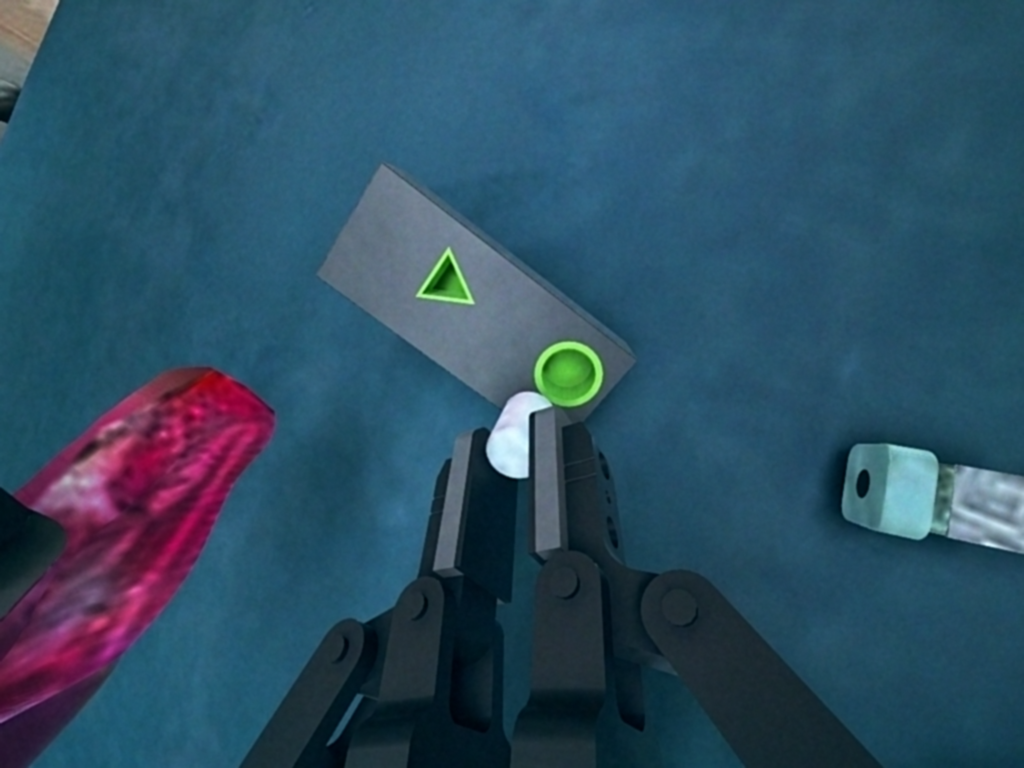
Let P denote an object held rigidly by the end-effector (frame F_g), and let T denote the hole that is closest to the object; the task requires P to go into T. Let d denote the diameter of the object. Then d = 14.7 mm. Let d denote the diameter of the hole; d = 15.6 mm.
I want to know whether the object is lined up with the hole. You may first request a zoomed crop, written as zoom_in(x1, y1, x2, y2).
zoom_in(450, 300, 670, 520)
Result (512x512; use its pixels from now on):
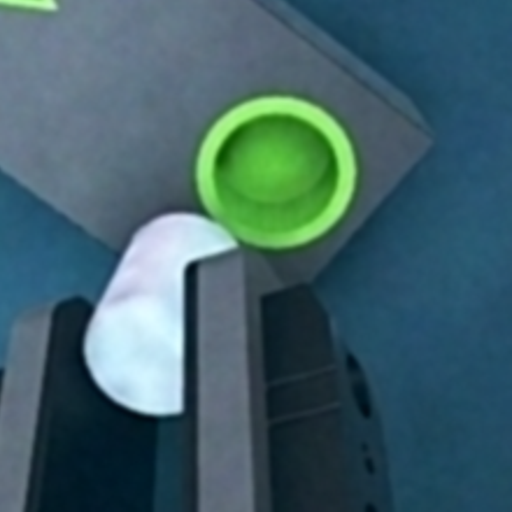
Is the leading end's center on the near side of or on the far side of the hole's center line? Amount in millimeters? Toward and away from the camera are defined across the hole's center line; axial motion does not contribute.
9.3 mm to the far side
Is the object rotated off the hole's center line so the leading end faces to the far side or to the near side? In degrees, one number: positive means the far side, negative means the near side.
-9
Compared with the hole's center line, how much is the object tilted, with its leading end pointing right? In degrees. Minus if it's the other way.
9
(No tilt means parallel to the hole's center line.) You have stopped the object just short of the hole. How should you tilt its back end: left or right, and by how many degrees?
Right, 9°
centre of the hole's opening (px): (275, 174)
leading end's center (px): (188, 263)
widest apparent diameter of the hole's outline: 127 px
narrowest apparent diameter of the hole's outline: 120 px
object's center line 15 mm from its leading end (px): (161, 330)
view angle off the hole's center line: 17°
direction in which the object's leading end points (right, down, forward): [0.23, -0.44, 0.87]
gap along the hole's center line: 7.5 mm
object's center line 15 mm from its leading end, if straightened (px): (182, 313)
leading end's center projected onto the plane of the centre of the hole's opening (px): (190, 242)
